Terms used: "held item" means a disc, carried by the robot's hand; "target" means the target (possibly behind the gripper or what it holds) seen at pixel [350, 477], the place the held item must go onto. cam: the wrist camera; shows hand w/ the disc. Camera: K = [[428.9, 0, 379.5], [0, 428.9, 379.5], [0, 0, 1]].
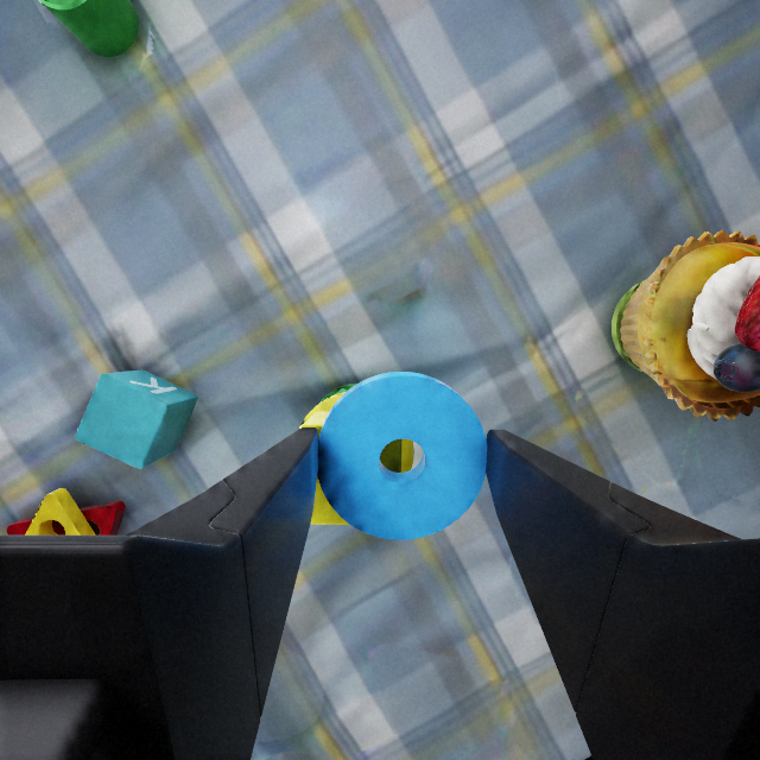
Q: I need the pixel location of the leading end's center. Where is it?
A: (400, 451)
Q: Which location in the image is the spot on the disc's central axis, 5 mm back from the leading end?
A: (401, 457)
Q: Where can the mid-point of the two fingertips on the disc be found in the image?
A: (397, 448)
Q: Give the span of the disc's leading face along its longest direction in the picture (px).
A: 162 px
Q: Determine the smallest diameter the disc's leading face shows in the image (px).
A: 154 px
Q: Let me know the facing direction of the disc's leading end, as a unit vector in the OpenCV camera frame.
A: [-0.03, -0.18, 0.98]
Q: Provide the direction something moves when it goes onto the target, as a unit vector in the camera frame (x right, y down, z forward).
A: [0.01, -0.08, 1.00]
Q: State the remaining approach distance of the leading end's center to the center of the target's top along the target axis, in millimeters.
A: 8.7 mm
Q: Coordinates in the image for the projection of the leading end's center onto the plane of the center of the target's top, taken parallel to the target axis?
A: (399, 443)
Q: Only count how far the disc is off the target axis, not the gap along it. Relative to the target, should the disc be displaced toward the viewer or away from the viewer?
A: Away from the viewer
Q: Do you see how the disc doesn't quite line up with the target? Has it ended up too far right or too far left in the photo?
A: It's ended up too far right.
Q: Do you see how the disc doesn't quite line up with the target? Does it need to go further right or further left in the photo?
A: It needs to go further left.
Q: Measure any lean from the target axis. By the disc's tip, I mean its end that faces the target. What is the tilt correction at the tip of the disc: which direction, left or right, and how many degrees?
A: Right, 3°
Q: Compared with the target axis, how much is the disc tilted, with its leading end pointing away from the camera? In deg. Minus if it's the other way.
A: -6
